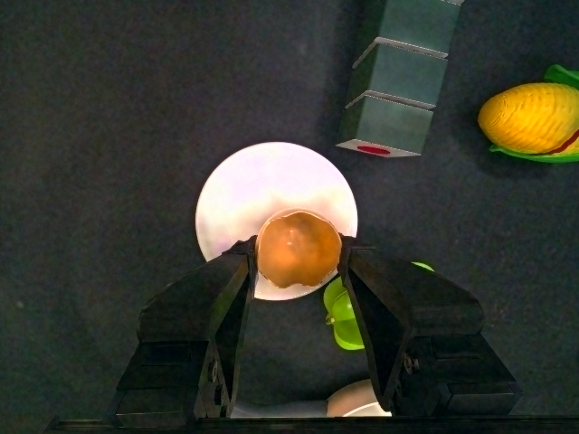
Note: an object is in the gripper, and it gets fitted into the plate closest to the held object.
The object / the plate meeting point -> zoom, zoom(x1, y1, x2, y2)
zoom(150, 90, 440, 380)
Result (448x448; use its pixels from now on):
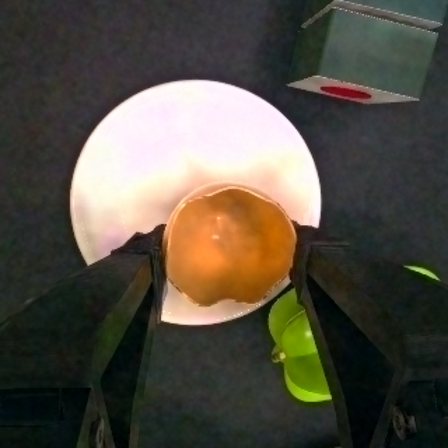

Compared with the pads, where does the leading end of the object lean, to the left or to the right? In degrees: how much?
9 deg left
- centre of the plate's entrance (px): [197, 209]

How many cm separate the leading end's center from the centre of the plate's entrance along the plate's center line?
Can't tell exactly from nearly end-on: about 0.00 to 0.80 cm. A side view would settle it.
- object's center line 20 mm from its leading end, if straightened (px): [221, 229]
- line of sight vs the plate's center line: 13 deg

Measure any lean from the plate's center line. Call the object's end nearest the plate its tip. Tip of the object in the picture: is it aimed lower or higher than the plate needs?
higher

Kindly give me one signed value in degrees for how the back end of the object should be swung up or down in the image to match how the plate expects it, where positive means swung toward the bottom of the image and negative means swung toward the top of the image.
-11°

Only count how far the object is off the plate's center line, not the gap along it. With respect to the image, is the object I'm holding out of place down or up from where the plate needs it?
down

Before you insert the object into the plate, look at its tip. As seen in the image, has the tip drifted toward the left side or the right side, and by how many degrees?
The left side, 4 degrees

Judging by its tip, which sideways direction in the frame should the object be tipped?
Right
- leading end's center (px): [216, 215]
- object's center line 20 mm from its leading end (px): [225, 239]
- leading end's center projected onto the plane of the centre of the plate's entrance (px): [215, 211]
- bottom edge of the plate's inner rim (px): [198, 314]
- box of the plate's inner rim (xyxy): [82, 95, 305, 313]
